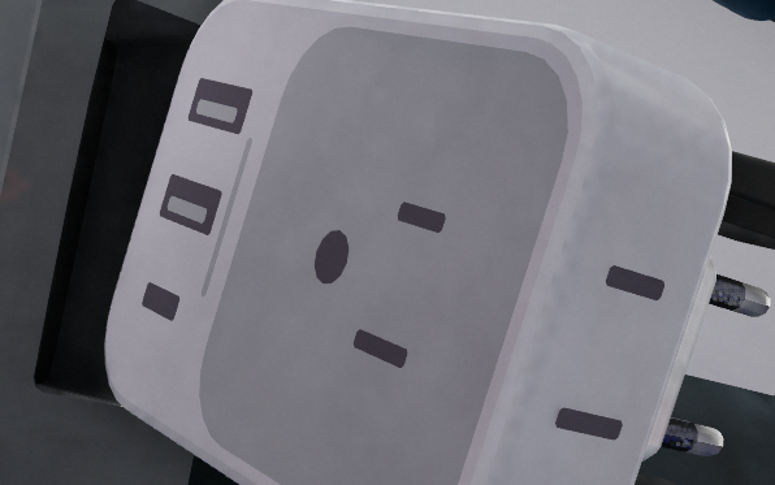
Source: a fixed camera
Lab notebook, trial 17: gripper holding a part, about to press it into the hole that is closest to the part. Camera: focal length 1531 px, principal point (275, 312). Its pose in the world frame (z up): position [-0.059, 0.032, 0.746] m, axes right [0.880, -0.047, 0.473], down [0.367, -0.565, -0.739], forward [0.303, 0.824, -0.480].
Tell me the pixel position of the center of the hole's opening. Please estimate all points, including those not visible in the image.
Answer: (131, 206)
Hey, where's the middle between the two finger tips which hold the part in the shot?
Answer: (549, 326)
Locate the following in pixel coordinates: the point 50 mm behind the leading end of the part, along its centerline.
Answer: (404, 277)
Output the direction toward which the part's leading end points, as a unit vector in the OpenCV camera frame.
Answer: [-0.51, -0.23, 0.83]
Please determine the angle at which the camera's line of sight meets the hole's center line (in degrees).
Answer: 34°
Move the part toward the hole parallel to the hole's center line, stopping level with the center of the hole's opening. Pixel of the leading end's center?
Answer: (140, 199)
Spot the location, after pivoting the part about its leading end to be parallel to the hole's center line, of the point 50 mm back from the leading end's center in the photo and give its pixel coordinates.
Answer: (452, 217)
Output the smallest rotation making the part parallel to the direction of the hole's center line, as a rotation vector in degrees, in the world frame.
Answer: [-10, 0, 6]
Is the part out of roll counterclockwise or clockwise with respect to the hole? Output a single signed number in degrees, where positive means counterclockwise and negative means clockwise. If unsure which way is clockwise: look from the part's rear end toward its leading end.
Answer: 0
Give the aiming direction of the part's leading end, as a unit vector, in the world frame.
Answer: [-0.29, 0.84, -0.47]
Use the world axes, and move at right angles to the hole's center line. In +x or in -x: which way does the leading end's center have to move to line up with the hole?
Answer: -x
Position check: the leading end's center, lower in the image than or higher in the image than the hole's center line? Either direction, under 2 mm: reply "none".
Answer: none
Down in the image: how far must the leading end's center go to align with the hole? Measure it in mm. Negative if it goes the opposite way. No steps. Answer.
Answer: 1.2
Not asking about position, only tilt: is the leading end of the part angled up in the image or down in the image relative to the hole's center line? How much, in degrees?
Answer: up, 8°
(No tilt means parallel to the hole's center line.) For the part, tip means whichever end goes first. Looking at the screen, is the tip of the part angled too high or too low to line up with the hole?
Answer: Too high
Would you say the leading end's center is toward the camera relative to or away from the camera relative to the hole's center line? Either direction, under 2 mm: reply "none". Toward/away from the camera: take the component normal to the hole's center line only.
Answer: none
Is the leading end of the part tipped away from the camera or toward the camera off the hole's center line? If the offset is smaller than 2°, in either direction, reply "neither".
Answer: away
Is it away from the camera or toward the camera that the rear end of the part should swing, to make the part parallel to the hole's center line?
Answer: away
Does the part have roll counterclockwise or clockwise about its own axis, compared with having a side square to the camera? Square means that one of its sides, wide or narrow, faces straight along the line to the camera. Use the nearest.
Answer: counterclockwise
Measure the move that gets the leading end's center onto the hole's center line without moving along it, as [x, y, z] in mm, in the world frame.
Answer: [-0.9, -1.3, -1.0]
